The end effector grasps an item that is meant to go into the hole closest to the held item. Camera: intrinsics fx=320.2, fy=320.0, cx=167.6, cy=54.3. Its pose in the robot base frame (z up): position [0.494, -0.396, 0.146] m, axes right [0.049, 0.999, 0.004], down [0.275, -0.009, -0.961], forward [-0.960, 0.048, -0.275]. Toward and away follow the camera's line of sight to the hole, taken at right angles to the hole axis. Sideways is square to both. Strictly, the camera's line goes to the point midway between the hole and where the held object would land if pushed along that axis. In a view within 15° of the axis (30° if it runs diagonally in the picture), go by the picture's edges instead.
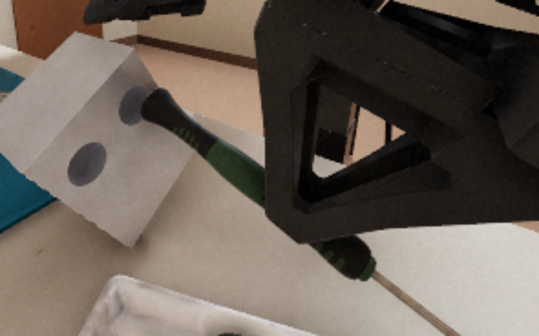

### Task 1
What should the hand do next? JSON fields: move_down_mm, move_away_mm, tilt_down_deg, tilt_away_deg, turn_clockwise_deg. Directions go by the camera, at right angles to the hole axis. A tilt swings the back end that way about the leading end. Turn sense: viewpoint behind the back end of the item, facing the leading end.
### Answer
{"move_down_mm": 4.8, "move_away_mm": -5.3, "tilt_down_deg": -13, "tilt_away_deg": -14, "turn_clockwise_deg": 0}
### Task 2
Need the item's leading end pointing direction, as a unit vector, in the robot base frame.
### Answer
[-0.63, -0.70, 0.32]
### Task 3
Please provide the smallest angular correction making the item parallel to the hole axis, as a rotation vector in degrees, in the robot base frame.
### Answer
[13, -14, -4]
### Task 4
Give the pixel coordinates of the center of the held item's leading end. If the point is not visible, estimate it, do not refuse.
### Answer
(151, 101)
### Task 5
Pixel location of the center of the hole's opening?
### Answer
(135, 105)
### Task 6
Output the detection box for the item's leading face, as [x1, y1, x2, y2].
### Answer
[138, 85, 163, 116]
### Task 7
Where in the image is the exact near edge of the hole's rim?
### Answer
(121, 99)
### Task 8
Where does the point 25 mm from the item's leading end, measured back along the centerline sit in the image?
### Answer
(191, 132)
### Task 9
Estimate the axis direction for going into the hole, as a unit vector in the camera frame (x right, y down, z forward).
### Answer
[-0.73, -0.19, 0.66]
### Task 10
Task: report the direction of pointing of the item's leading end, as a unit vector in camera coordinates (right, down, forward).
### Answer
[-0.73, -0.48, 0.48]
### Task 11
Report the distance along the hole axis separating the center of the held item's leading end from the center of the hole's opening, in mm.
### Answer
3.5
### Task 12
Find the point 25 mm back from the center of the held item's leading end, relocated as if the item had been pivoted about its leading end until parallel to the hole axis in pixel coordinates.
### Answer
(191, 118)
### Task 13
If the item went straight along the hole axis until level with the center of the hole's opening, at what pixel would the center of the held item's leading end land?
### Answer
(146, 99)
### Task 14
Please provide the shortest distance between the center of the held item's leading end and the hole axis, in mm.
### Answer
7.2
